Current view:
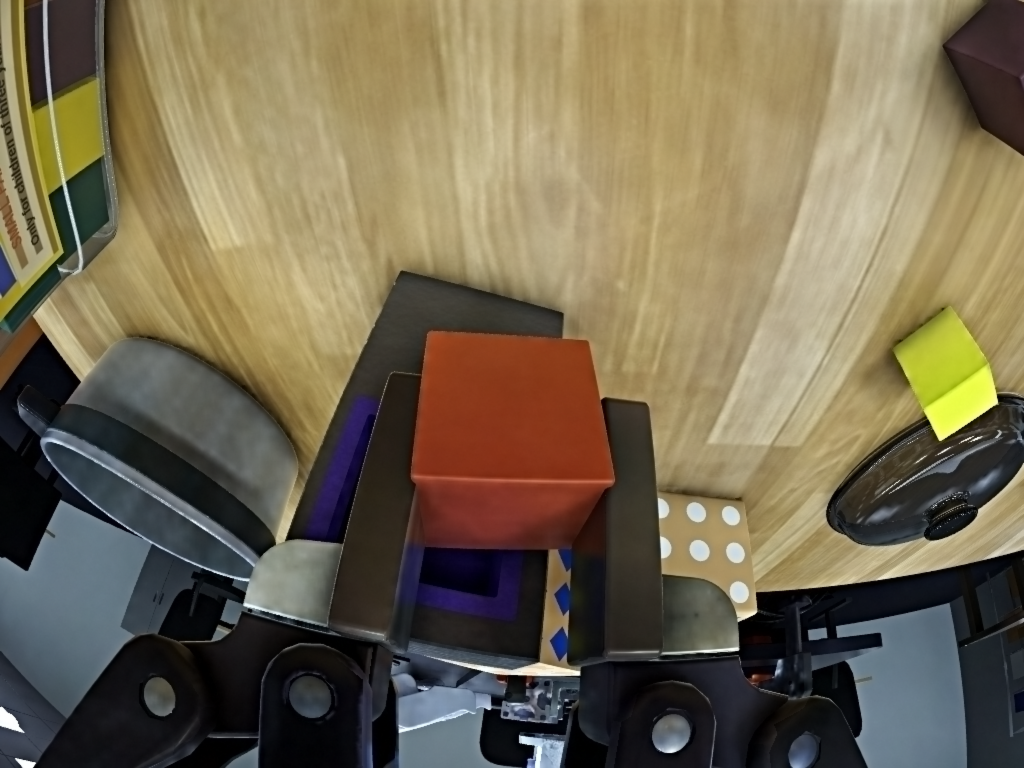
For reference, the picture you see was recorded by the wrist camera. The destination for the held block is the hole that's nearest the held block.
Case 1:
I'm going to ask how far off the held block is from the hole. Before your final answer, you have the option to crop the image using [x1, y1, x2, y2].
[170, 140, 710, 680]
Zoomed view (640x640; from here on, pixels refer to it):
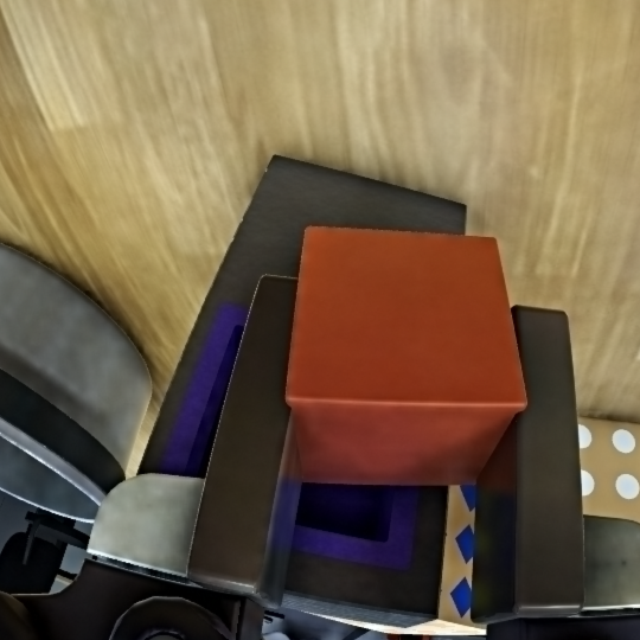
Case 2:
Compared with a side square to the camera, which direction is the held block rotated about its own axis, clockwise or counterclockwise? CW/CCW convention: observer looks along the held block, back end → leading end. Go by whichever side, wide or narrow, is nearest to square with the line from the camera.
Counterclockwise
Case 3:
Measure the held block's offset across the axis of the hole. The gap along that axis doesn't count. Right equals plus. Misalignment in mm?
11 mm
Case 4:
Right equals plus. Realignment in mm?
-11 mm
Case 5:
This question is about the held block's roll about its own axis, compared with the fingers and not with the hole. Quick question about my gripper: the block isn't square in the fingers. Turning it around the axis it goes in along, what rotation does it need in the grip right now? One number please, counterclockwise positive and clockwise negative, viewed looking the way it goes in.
-6°
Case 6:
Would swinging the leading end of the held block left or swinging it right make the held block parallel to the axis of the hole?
Left
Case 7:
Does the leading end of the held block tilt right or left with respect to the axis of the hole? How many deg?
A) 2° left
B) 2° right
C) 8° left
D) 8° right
D
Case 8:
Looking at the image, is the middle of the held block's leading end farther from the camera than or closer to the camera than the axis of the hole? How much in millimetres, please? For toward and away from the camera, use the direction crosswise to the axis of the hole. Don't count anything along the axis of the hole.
Farther, 7 mm
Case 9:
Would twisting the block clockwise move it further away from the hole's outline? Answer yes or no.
No
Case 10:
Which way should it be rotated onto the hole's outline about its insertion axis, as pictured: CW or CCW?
CW
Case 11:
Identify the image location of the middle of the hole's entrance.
[303, 427]
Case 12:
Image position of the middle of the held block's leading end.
[387, 407]
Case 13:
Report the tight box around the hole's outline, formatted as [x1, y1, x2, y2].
[177, 324, 410, 543]
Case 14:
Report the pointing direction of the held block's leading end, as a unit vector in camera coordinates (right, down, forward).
[-0.11, 0.64, 0.76]
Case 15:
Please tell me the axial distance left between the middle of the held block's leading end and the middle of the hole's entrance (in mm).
2 mm
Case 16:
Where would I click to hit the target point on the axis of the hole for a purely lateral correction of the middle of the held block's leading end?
[304, 420]
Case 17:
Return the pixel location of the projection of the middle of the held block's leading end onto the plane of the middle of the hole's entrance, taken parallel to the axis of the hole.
[383, 414]
